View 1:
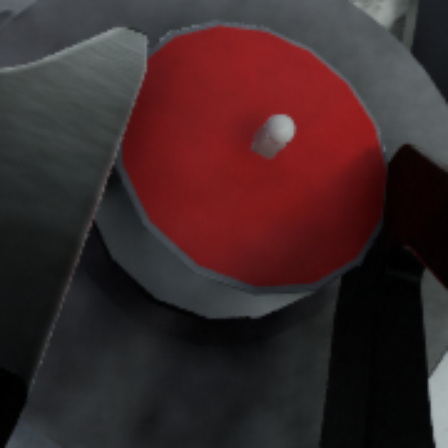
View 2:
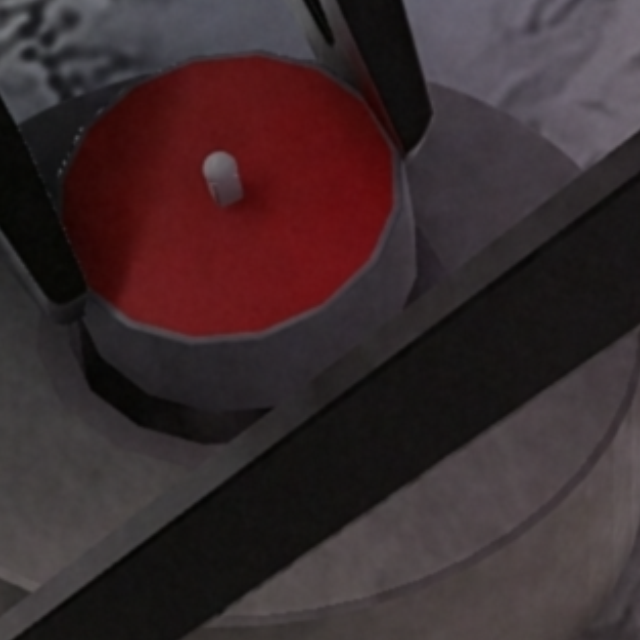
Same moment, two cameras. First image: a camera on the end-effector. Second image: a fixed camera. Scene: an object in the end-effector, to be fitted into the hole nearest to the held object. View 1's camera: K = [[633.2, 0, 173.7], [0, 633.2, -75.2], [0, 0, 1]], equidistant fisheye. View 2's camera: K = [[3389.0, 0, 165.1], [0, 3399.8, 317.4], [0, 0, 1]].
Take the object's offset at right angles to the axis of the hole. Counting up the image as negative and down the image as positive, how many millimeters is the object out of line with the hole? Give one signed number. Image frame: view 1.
+0.9 mm
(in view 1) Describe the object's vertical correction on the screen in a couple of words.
Move it up
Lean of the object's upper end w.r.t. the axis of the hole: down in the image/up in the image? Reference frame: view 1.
Up
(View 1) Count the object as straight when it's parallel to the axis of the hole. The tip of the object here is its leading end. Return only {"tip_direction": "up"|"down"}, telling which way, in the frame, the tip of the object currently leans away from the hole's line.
{"tip_direction": "down"}
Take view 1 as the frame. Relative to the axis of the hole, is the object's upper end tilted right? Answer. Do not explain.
Yes
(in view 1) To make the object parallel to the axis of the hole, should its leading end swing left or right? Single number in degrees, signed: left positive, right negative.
-11
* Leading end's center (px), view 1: (220, 187)
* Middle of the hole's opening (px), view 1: (222, 192)
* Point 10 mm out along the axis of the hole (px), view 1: (236, 174)
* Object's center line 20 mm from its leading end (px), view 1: (285, 123)
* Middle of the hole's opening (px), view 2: (244, 315)
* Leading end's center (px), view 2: (245, 263)
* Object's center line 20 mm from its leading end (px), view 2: (218, 160)
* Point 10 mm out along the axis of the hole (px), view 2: (238, 250)
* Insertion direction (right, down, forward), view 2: [0.09, 0.71, 0.70]
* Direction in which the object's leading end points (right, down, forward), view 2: [0.16, 0.53, 0.83]
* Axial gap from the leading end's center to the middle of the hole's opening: 6.4 mm
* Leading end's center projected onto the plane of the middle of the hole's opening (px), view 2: (249, 304)
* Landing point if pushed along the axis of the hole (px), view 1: (212, 198)
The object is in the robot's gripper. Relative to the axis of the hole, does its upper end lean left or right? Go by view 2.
Left
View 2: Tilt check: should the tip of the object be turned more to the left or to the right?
left
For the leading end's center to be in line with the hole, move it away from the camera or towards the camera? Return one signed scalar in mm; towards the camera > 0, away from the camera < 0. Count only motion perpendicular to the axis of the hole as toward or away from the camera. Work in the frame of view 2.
1.6
